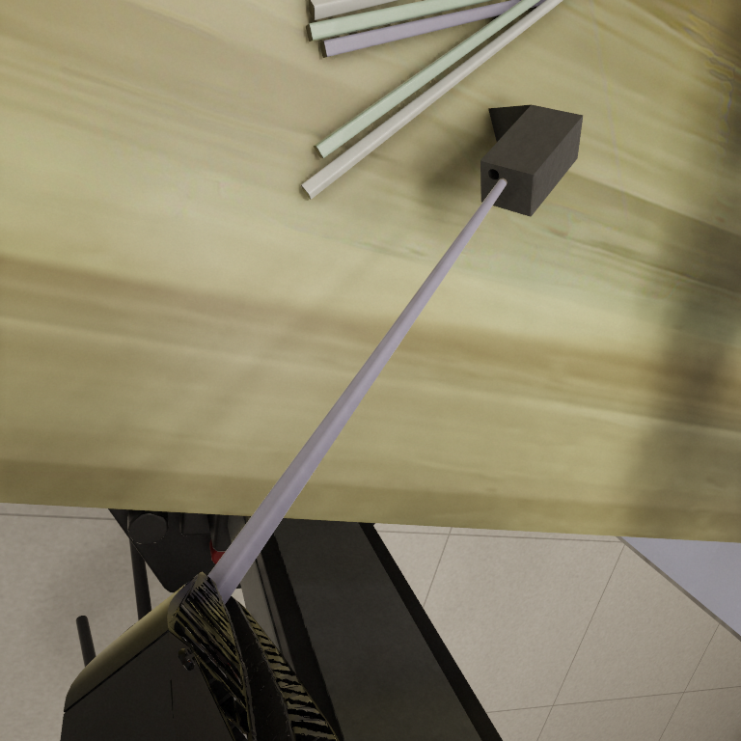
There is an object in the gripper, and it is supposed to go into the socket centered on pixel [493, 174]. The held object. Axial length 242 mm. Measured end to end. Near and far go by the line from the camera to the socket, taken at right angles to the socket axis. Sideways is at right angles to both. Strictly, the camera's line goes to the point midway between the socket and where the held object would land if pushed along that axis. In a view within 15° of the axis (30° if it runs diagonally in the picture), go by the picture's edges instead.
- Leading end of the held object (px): [503, 181]
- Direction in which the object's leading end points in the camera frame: [0.50, -0.72, 0.48]
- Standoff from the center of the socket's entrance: 0.009 m
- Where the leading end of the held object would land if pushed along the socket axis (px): [512, 171]
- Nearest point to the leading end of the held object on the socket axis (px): [484, 184]

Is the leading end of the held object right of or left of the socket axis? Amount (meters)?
Right, 0.006 m

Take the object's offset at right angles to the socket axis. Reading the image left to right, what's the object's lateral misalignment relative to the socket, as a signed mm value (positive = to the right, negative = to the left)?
+6 mm

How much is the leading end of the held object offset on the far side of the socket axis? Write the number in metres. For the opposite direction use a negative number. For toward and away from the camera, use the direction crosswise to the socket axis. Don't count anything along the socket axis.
-0.009

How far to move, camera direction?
9 mm away from the camera.

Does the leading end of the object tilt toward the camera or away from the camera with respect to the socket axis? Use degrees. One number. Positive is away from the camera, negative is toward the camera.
+5

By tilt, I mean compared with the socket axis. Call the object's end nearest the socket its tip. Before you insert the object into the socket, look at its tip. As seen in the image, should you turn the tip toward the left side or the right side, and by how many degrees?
The right side, 4 degrees
